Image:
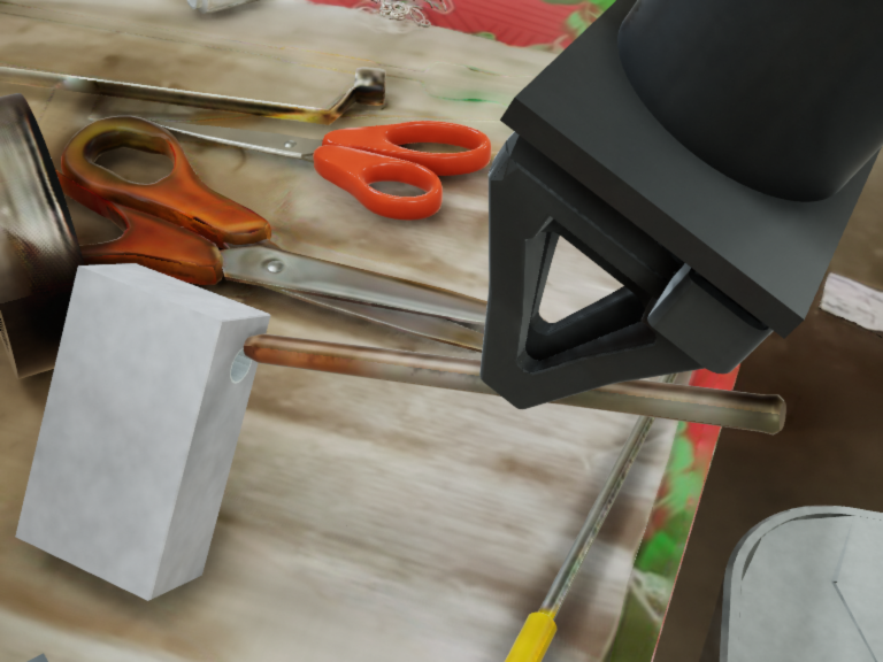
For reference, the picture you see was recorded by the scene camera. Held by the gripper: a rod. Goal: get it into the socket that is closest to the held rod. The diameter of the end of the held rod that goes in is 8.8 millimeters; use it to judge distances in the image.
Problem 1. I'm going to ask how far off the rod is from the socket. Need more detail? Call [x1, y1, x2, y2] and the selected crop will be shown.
[210, 280, 360, 430]
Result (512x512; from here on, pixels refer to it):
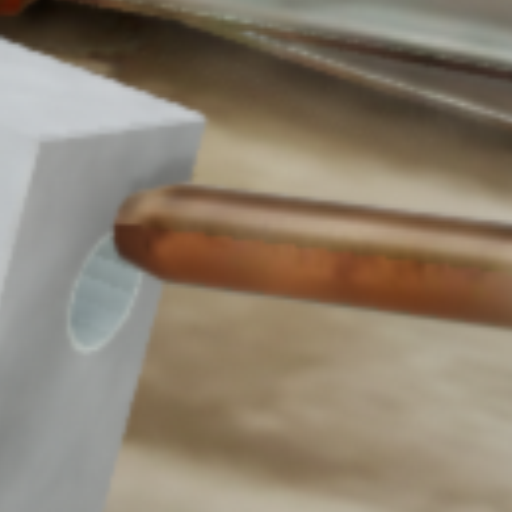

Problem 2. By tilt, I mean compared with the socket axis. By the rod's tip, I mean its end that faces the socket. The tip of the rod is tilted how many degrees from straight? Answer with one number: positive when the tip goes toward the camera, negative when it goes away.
-10°

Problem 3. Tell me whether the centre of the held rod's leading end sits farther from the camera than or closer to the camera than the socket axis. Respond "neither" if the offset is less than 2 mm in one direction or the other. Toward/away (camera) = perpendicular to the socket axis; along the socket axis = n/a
closer
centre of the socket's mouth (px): [106, 289]
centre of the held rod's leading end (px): [134, 228]
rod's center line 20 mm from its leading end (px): [329, 253]
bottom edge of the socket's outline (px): [82, 346]
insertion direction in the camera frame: [-0.89, -0.32, 0.32]
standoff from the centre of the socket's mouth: 3.0 mm
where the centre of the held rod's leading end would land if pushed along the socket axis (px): [105, 217]
